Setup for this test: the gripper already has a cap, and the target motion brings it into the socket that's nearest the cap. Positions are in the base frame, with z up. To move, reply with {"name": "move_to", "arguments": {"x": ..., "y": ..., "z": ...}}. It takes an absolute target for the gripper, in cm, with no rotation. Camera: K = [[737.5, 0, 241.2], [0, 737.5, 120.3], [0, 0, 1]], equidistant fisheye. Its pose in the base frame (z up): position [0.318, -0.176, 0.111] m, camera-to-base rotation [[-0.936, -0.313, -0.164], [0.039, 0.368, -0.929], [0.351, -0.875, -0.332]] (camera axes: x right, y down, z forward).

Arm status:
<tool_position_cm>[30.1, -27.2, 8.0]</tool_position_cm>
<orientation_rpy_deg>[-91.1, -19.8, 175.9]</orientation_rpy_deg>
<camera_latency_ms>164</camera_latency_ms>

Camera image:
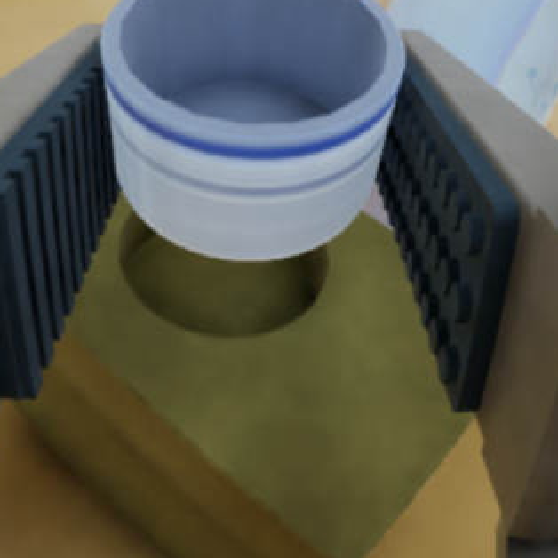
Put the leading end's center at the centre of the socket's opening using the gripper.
{"name": "move_to", "arguments": {"x": 29.4, "y": -29.7, "z": 5.3}}

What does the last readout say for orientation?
[-91.1, -19.8, 175.9]
